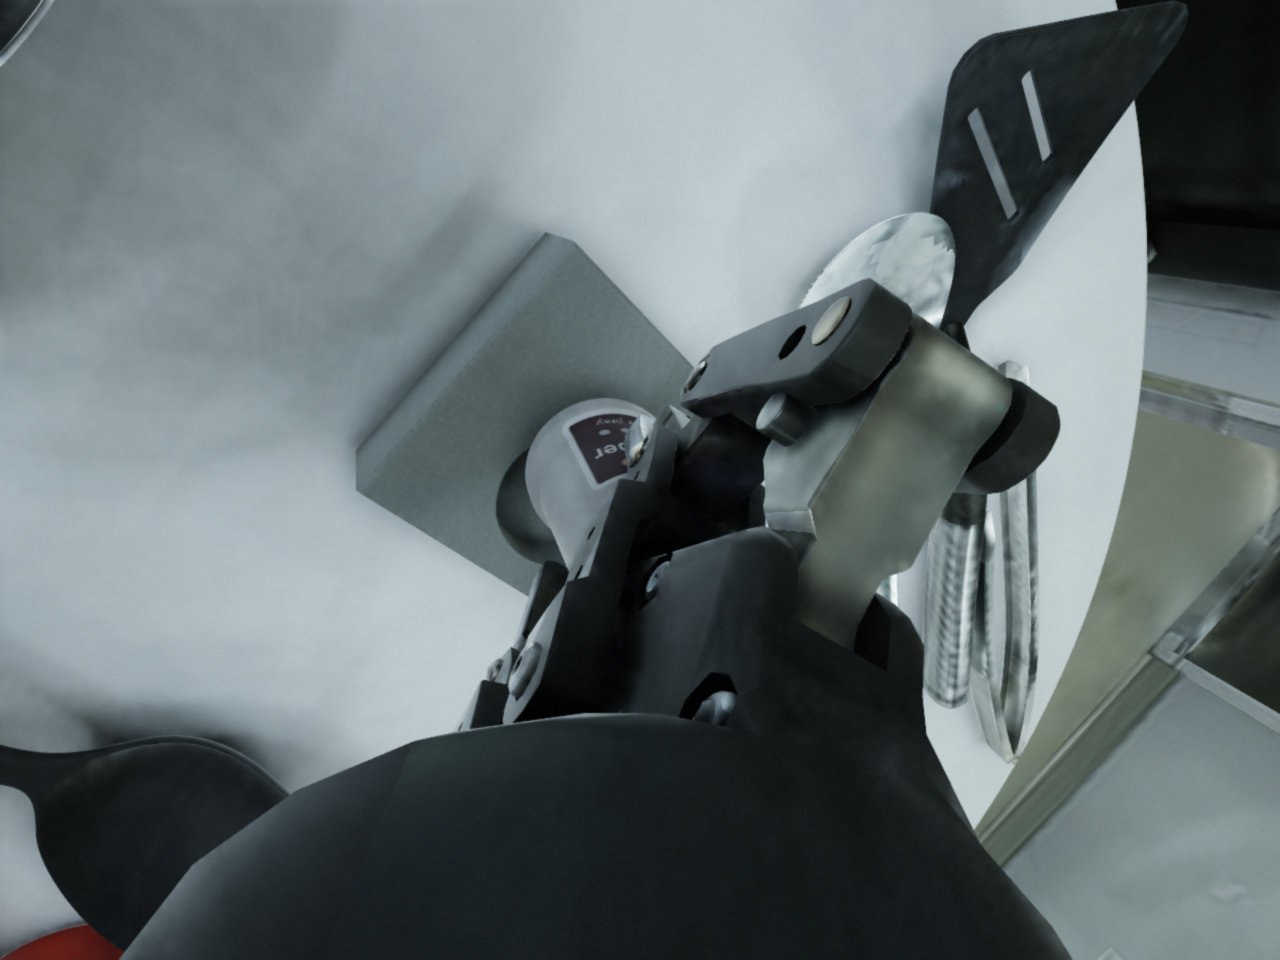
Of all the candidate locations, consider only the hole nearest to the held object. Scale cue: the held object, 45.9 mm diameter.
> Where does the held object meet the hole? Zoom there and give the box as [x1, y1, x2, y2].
[370, 200, 770, 600]
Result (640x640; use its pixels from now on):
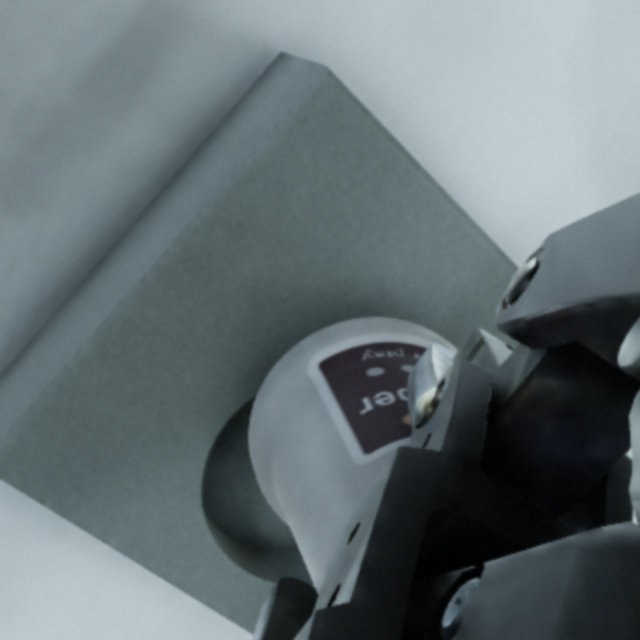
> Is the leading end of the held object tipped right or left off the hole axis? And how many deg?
right, 6°
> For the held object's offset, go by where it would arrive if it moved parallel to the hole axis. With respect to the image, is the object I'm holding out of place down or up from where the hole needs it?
up
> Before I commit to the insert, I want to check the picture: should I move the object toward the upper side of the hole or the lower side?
Move it toward the lower side in the picture.
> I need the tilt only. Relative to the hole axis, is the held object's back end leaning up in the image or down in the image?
down
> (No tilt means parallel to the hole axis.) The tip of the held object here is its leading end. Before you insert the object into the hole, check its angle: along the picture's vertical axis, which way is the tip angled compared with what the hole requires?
Up
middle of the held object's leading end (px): (368, 428)
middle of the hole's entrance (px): (319, 483)
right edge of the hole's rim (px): (429, 464)
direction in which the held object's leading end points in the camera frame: [-0.26, -0.44, 0.86]
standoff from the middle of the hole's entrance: 9.6 mm
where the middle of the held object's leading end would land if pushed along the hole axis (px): (352, 410)
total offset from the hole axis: 16.5 mm
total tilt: 6°
